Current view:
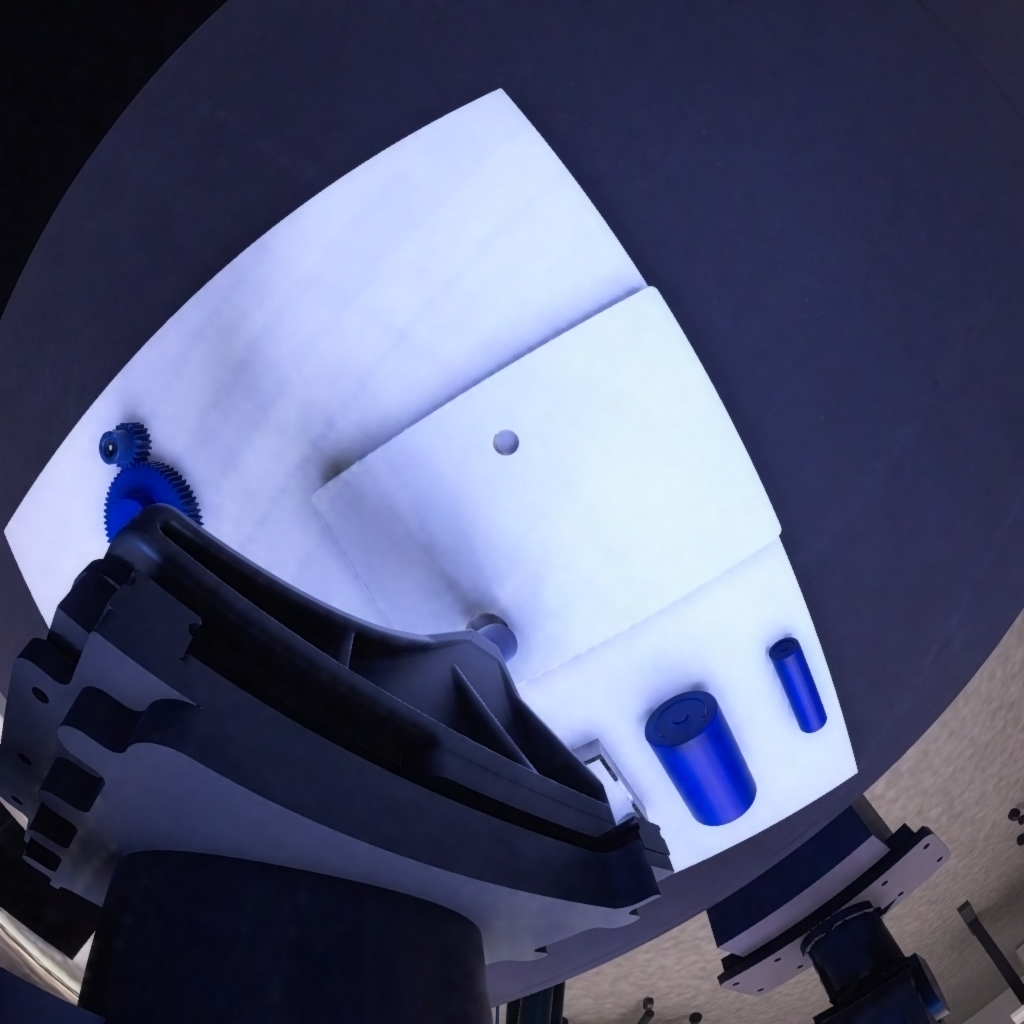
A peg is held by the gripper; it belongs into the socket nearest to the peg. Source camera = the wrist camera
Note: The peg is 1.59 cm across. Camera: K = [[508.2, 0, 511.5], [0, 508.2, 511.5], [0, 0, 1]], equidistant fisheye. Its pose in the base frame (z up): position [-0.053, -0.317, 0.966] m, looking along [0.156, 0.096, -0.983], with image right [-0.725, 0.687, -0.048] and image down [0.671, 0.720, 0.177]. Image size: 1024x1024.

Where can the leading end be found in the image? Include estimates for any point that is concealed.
(497, 643)

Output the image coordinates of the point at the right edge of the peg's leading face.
(517, 649)

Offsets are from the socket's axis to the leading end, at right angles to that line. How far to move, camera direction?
1.3 mm toward the camera.

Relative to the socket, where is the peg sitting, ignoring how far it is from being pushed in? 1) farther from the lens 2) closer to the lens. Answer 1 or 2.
1

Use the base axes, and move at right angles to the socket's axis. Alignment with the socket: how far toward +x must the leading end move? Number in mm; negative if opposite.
1.6

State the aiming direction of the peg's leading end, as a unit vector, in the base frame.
[-0.05, 0.31, -0.95]

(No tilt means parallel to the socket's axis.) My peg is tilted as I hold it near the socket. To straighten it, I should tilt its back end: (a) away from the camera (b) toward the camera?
a

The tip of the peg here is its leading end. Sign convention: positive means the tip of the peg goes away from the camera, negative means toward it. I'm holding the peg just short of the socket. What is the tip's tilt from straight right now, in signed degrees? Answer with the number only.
8.0

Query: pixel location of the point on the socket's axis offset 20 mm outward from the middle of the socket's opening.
(481, 657)

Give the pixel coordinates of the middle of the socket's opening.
(487, 634)

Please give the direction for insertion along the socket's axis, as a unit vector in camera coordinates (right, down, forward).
[0.05, -0.18, 0.98]

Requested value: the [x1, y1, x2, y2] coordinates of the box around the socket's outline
[465, 613, 509, 654]

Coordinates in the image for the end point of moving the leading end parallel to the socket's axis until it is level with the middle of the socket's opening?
(498, 639)

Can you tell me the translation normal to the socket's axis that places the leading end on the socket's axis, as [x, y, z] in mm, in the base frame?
[1.6, -4.5, 0.0]

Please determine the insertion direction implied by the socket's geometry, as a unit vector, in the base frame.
[0.00, 0.00, -1.00]

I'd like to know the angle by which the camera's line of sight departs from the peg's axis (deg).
23.2°

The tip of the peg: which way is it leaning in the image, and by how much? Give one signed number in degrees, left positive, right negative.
-16.4°

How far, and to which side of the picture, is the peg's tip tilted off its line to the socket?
16.4° to the right
